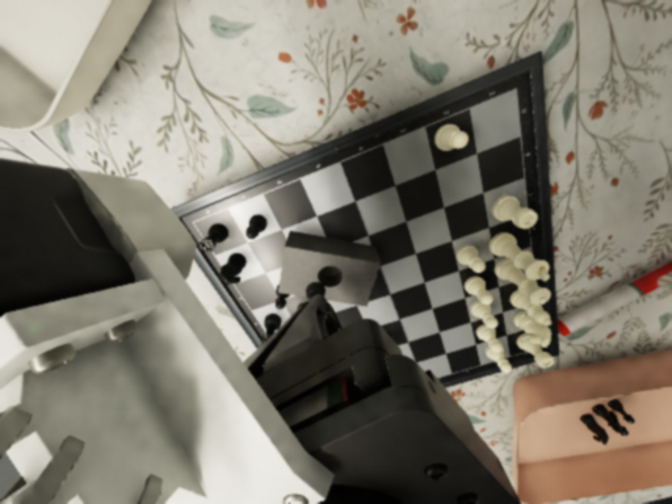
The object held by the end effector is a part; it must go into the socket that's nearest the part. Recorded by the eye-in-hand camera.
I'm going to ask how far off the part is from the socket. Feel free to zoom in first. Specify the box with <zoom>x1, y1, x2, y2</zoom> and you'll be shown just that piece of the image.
<zoom>250, 220, 390, 360</zoom>
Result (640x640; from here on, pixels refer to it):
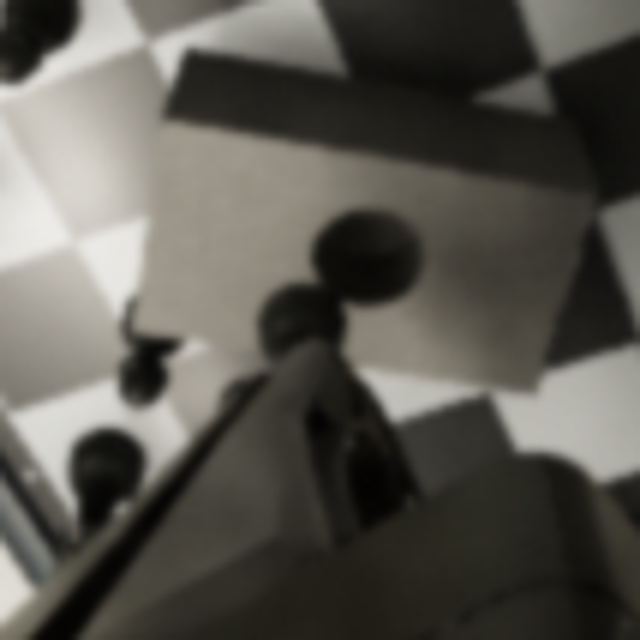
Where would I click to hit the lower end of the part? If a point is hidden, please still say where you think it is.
(303, 318)
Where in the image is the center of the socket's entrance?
(368, 258)
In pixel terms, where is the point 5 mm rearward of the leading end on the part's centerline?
(301, 339)
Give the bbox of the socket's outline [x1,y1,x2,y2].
[311, 209, 424, 306]
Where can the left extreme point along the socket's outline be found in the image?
(311, 257)
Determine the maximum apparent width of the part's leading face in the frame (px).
89 px
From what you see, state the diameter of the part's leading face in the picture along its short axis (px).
75 px
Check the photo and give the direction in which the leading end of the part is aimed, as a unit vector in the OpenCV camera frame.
[-0.02, -0.43, 0.90]
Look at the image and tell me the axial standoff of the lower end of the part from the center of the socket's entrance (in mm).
12 mm
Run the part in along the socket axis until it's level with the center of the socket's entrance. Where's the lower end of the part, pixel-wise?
(306, 271)
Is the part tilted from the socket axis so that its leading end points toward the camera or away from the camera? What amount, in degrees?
Unclear from this view: somewhere between 11° toward and 21° away. A closer look or another angle would help.
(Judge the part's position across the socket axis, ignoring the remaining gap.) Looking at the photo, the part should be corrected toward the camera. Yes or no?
Yes
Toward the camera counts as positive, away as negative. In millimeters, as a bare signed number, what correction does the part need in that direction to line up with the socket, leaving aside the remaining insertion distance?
2
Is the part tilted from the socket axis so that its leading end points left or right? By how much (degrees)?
Unclear from this view: probably between 8° left and 24° right. I'd look again from closer, or from another side.
